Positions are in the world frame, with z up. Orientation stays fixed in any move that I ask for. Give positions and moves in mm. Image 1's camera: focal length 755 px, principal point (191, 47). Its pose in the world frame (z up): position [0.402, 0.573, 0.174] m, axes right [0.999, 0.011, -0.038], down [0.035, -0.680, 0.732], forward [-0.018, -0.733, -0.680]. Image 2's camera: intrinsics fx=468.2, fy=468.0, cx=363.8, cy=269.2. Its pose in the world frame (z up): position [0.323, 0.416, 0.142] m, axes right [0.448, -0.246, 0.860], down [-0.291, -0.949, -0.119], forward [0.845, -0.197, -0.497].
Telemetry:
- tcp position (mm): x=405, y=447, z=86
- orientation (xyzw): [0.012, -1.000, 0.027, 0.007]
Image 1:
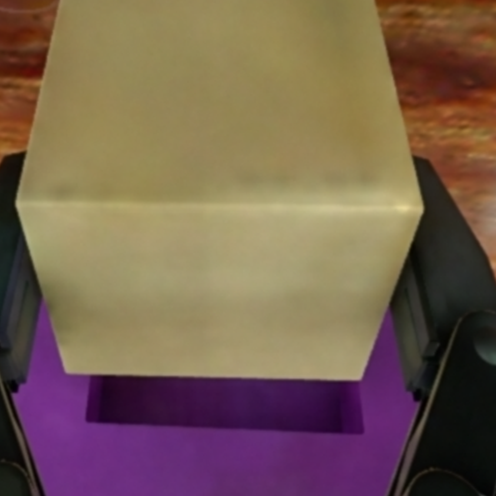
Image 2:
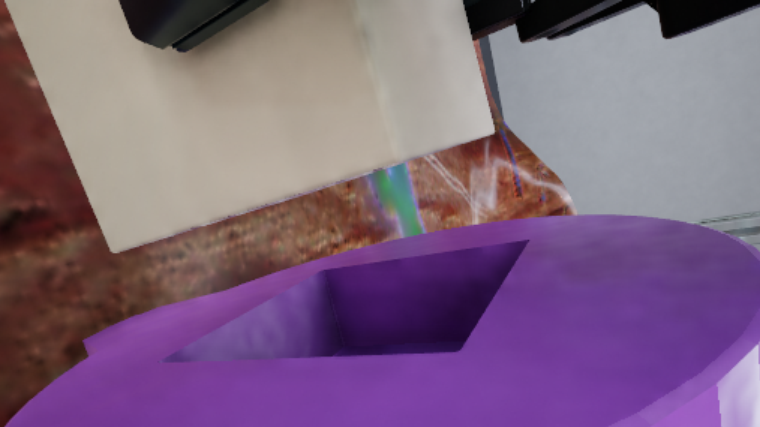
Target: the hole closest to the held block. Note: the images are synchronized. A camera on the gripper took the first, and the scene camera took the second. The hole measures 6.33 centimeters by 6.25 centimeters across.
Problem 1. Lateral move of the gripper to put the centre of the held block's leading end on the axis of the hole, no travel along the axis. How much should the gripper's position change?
x=4, y=0, z=0
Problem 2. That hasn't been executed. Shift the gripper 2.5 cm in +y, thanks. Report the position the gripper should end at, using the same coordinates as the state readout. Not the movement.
x=405, y=472, z=86
